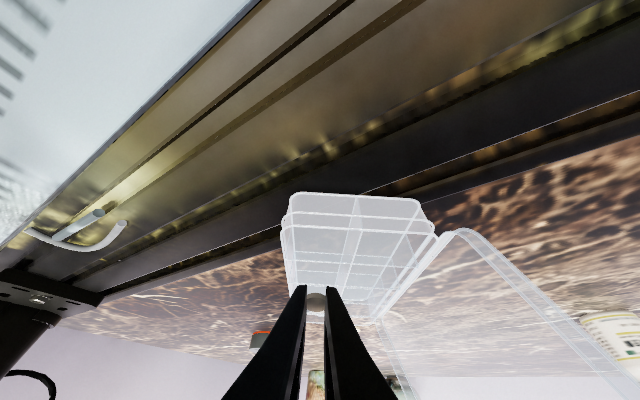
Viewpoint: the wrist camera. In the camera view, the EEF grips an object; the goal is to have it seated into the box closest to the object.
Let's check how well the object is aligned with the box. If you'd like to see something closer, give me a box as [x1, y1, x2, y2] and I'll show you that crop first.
[260, 220, 380, 340]
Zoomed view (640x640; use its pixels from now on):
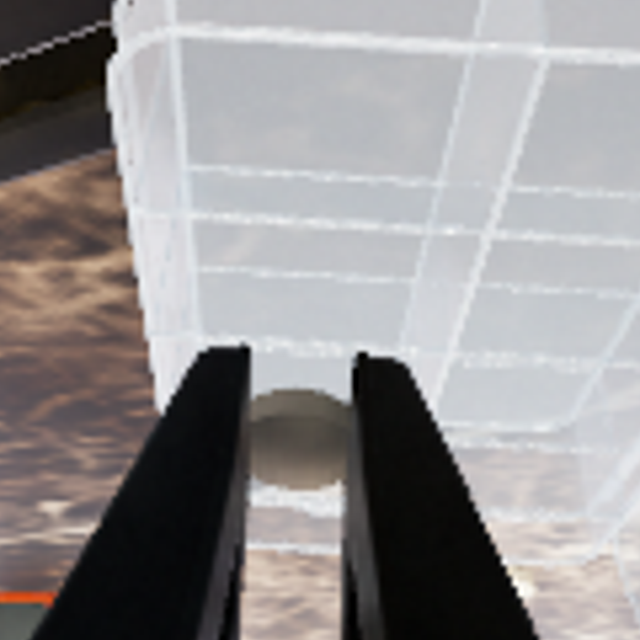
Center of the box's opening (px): (296, 391)
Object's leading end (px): (300, 415)
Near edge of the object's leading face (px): (302, 375)
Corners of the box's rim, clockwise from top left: (155, 335), (445, 354), (419, 438), (168, 423)
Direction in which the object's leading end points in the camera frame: [0.05, -0.51, 0.86]
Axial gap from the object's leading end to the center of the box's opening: 8.5 mm
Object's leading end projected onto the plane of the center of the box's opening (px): (305, 325)
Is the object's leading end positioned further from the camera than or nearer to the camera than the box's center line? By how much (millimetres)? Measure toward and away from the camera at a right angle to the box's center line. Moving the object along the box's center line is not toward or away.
16.6 mm nearer
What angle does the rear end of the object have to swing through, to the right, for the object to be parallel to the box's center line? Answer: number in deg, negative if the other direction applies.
1
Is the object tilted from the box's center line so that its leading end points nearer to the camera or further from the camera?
Further
